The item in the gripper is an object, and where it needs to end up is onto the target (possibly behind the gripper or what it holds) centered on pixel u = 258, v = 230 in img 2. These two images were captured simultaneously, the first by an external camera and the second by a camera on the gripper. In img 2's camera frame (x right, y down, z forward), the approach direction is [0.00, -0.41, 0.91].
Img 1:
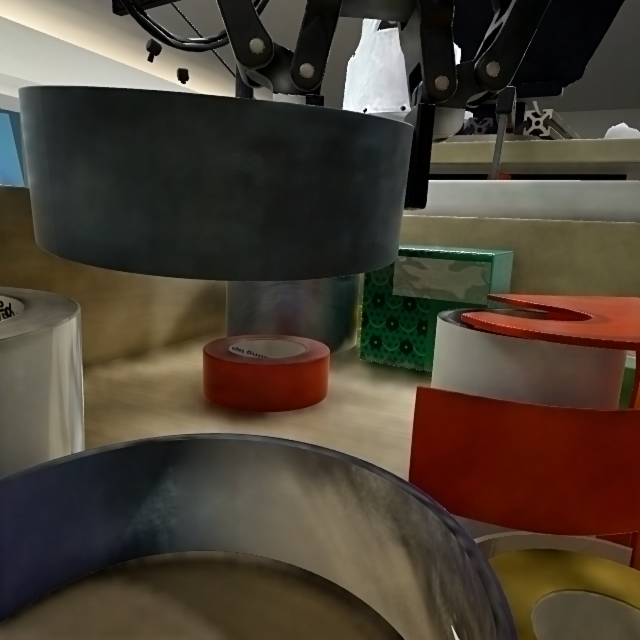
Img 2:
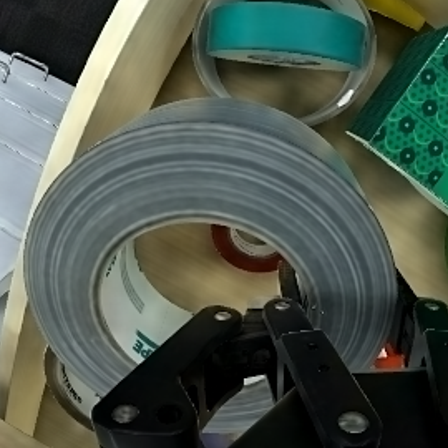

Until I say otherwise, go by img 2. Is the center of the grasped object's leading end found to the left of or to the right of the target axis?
left

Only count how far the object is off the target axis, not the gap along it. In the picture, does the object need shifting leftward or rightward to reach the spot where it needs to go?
It needs shifting rightward.

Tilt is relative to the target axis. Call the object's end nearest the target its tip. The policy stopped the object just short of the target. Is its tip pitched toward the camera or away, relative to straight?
Its tip is pitched toward the camera.

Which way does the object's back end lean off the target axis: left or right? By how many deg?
3° right

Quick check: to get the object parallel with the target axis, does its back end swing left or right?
left
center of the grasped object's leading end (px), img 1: (228,238)
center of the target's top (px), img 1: (267,347)
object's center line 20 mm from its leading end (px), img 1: (229,188)
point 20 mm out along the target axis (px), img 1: (268,300)
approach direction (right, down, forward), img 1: [-0.04, 0.98, 0.20]
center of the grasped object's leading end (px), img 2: (216,252)
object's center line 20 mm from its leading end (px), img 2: (210,276)
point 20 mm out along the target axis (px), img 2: (256,243)
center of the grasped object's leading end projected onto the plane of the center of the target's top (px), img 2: (227,221)
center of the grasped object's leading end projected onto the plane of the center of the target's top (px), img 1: (228,343)

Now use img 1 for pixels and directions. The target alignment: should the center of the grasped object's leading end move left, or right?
right

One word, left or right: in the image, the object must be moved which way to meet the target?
right

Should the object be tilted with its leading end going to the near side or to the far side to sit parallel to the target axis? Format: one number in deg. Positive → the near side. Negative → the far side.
8

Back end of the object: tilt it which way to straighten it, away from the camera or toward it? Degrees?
Away from the camera, 8°

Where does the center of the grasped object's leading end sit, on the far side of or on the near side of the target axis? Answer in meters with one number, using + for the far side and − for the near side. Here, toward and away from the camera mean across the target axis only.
0.0063
